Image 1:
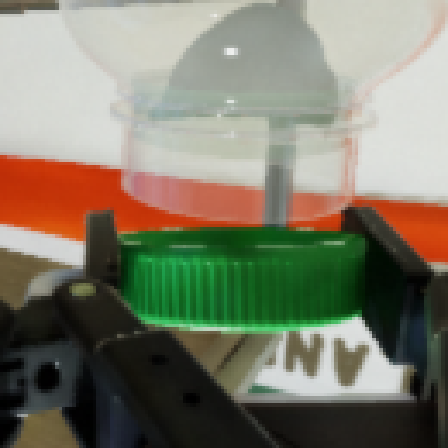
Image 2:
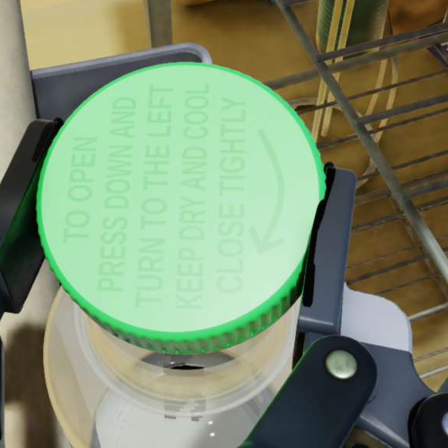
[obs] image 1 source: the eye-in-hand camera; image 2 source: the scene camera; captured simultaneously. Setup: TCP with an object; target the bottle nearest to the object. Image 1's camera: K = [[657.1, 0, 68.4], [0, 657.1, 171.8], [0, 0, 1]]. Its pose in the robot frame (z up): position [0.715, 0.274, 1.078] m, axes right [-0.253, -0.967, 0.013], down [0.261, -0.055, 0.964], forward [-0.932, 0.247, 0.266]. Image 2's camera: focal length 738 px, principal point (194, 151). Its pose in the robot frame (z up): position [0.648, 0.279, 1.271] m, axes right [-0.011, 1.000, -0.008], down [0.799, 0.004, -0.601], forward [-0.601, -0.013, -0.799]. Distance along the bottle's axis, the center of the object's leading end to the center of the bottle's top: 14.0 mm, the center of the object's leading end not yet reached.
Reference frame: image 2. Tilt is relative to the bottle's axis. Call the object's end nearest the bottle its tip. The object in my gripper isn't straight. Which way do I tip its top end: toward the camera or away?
Away from the camera.
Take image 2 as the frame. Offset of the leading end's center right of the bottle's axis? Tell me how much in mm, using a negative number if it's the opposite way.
0
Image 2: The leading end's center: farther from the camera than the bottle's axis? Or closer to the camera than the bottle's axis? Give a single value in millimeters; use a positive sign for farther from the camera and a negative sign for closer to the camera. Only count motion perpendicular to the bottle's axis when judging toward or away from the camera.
+6
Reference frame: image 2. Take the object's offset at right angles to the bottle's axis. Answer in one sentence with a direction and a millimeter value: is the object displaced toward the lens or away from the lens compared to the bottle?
It is displaced 6 mm away from the lens.
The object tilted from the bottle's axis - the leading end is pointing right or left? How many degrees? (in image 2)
right, 5.4°
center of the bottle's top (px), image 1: (232, 186)
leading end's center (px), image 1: (229, 235)
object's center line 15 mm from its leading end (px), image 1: (231, 298)
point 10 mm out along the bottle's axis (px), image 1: (230, 228)
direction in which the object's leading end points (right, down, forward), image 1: [-0.02, -1.00, 0.02]
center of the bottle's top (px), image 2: (187, 268)
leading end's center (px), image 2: (186, 213)
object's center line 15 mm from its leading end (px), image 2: (179, 192)
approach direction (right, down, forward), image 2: [0.01, 0.60, 0.80]
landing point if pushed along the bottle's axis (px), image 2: (187, 245)
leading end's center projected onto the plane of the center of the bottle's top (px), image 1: (232, 179)
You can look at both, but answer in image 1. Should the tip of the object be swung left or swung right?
It should be swung right.
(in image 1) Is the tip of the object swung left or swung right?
It's swung left.
